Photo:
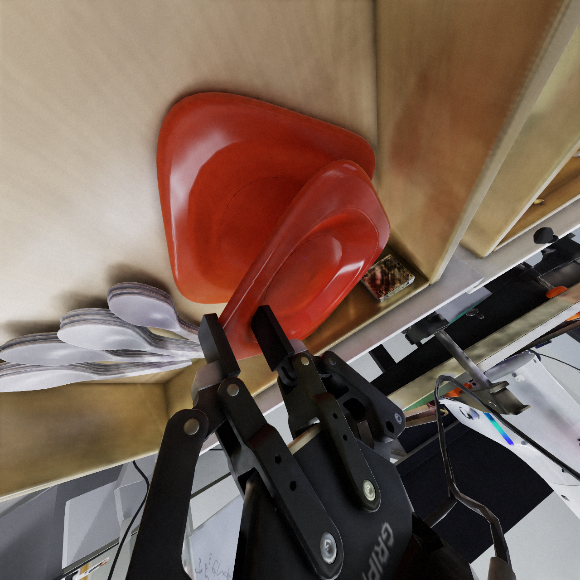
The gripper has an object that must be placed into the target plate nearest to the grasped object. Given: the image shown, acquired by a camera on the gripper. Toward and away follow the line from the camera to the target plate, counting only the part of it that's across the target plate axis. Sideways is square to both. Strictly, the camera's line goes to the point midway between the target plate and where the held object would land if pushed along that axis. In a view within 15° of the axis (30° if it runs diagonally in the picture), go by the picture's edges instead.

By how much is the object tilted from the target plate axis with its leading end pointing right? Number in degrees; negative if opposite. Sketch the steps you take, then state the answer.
Leading end at [305, 278]
10 mm back along its center line: [313, 286]
If it were straight, that would be at [311, 287]
The difference has a component of 2.5 px right
At about 1.25 px/mm, that's 2.5 / 1.25 = 2.0 mm
Its tail end leans asin(2.0 / 10) = 12° that way, so its leading end points left
So: -12
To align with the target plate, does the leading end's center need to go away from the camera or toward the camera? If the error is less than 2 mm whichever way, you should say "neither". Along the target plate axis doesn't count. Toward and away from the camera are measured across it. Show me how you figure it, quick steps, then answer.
Leading end at [305, 278], target plate at [276, 238]
Gap along the axis ≈ 34.6 mm
Pushed straight in, it lands at [287, 252]
Its miss has a component of 17.2 px away from the camera
Scale that way ≈ 0.8 px/mm
Offset = 17.2 / 0.8 = 21.5 mm
So: toward
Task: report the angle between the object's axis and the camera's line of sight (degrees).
63°
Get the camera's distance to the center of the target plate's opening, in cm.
17.4 cm
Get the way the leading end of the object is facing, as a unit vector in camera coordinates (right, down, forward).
[-0.61, -0.64, 0.46]
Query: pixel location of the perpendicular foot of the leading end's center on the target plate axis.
[295, 266]
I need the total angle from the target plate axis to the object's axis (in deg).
12°
